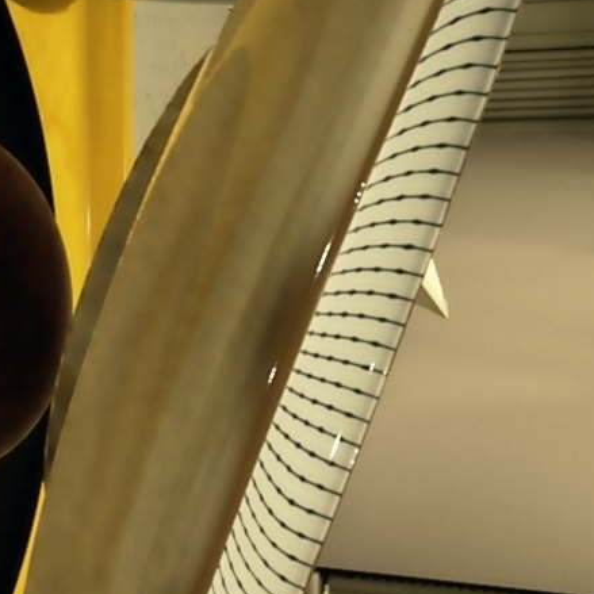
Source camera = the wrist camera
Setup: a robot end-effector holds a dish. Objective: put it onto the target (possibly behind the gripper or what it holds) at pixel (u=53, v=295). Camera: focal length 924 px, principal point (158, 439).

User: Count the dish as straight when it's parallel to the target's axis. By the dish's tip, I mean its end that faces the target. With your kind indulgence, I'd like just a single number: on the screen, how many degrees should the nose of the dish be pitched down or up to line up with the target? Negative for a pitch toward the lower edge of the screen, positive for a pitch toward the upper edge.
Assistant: -17°
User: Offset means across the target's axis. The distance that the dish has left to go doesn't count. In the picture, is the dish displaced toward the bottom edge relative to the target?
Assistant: Yes
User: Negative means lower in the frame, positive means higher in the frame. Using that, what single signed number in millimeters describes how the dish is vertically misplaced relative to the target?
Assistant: -1.1 mm
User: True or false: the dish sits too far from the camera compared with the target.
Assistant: True
